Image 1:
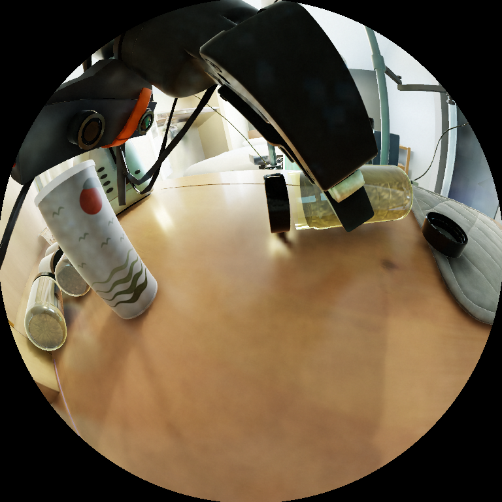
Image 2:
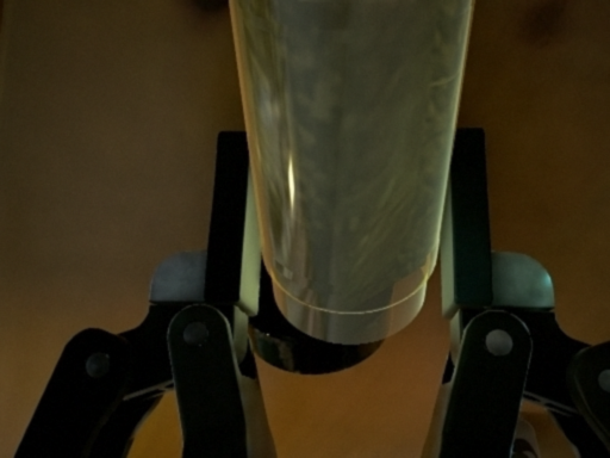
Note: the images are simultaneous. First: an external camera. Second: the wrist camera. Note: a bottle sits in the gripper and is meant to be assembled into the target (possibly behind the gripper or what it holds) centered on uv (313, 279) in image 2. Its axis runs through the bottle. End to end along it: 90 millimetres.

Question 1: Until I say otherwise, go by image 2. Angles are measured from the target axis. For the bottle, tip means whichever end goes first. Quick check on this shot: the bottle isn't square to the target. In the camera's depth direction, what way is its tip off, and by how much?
Away from the camera, 3°
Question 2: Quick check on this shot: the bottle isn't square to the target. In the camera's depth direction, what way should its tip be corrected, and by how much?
Toward the camera, 3°
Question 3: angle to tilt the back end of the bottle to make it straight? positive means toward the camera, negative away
-3°
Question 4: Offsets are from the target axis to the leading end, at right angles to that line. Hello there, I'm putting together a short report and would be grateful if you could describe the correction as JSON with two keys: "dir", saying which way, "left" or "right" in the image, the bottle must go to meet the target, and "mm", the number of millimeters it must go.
{"dir": "left", "mm": 9}
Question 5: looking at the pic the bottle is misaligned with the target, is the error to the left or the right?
to the right
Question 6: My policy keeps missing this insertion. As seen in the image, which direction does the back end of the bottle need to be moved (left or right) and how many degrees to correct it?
Left, 2 degrees
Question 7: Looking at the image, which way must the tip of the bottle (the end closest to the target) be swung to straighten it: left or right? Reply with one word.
right
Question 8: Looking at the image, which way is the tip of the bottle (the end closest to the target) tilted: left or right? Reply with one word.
left
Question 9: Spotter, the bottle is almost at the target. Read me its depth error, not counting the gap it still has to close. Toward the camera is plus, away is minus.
+6 mm
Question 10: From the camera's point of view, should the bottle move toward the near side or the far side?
Toward the far side.
